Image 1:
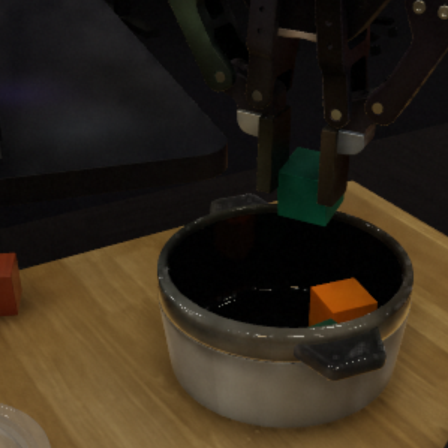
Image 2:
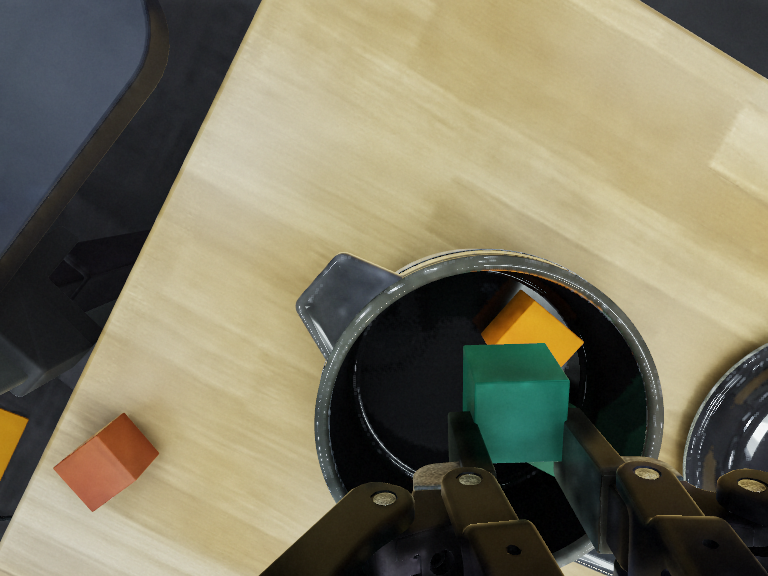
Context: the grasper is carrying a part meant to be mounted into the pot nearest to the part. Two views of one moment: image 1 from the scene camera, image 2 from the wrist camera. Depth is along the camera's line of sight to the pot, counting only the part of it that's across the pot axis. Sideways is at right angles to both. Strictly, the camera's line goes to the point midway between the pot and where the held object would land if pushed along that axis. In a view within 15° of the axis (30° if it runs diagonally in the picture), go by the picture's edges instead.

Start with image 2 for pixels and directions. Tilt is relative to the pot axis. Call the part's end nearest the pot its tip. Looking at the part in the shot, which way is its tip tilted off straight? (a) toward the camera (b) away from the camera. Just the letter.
a
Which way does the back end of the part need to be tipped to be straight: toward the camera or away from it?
The back end needs to be tipped toward the camera.
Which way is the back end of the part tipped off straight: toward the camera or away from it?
The back end is tipped away from the camera.
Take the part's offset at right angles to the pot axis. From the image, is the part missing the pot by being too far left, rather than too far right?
No
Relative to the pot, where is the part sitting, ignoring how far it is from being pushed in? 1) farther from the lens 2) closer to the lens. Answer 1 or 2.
2
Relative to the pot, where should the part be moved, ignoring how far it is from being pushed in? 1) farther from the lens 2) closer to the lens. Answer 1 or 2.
1
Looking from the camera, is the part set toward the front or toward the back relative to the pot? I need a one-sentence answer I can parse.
It is set toward the front.
